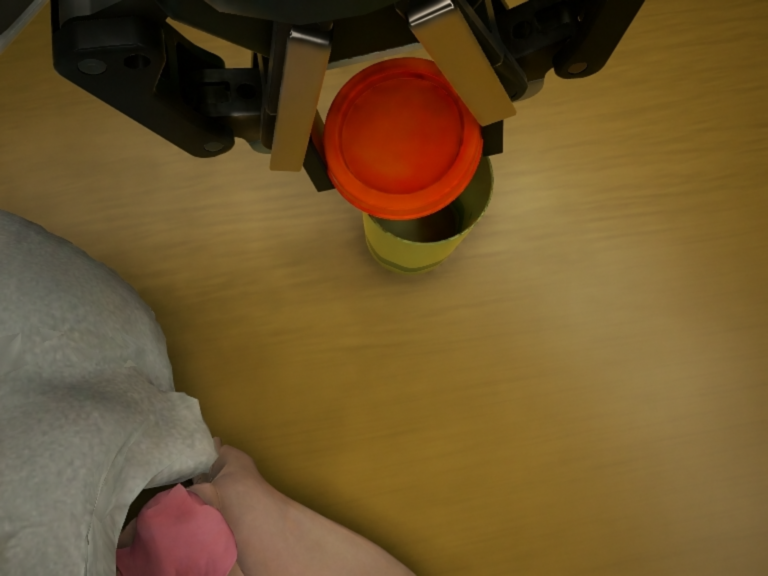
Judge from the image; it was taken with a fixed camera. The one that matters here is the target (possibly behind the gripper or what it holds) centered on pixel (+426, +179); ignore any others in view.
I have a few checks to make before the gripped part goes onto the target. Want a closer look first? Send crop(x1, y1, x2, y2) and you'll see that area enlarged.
crop(200, 0, 540, 340)
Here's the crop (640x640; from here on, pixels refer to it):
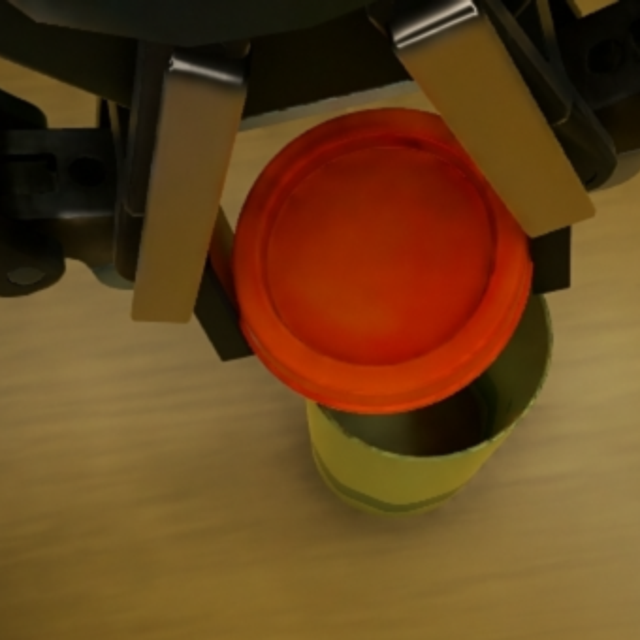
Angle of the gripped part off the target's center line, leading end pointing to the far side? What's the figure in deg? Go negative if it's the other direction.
6
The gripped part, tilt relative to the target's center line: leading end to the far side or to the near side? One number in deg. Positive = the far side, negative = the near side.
6
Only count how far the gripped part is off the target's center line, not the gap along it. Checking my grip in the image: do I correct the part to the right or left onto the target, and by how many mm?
Right, 8 mm
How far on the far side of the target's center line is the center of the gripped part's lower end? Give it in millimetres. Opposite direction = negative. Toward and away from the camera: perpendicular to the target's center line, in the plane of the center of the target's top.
8
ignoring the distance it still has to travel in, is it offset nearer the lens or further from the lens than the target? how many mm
further from the lens, 8 mm
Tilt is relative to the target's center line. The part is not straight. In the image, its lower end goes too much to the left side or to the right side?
right
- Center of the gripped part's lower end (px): [382, 263]
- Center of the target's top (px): [426, 338]
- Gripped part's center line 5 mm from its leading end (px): [380, 252]
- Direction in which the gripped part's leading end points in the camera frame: [0.11, 0.18, 0.98]
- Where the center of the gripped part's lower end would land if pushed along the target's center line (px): [382, 294]
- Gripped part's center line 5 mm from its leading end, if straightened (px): [383, 249]
